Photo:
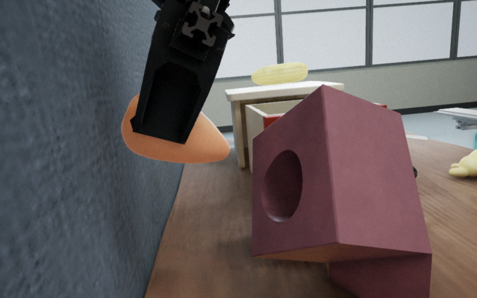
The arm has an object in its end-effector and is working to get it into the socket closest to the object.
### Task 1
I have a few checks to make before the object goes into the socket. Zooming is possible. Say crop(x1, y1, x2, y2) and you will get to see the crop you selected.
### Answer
crop(120, 48, 370, 298)
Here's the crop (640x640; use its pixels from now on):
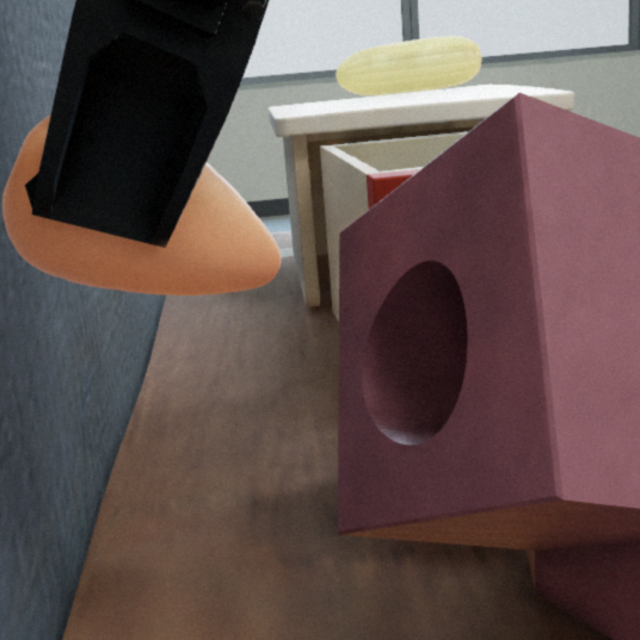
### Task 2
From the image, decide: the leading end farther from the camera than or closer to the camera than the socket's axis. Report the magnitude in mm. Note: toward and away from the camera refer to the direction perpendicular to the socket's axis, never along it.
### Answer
16.2 mm farther
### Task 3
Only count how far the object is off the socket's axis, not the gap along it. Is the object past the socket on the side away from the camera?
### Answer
Yes
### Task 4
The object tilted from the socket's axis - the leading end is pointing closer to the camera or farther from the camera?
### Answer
closer
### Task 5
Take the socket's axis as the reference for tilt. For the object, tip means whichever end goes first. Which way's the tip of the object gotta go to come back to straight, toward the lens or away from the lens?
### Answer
Away
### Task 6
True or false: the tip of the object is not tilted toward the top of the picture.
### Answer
True
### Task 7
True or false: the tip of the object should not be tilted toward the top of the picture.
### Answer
False
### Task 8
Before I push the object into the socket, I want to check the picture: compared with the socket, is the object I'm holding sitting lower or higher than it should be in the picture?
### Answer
higher
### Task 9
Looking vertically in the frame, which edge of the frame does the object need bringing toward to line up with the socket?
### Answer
The bottom edge
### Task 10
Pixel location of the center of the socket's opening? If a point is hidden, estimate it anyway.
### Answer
(411, 352)
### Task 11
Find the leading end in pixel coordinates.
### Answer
(277, 268)
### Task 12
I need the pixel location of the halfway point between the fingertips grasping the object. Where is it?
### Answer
(81, 225)
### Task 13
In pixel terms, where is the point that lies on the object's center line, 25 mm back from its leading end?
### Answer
(160, 222)
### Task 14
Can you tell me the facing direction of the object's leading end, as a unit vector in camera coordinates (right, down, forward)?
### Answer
[0.86, 0.35, 0.36]
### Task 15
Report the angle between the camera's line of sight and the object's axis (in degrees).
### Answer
70.1
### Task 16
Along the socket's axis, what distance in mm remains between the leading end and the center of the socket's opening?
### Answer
24.0 mm
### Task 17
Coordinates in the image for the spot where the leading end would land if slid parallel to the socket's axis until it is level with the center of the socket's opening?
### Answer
(380, 292)
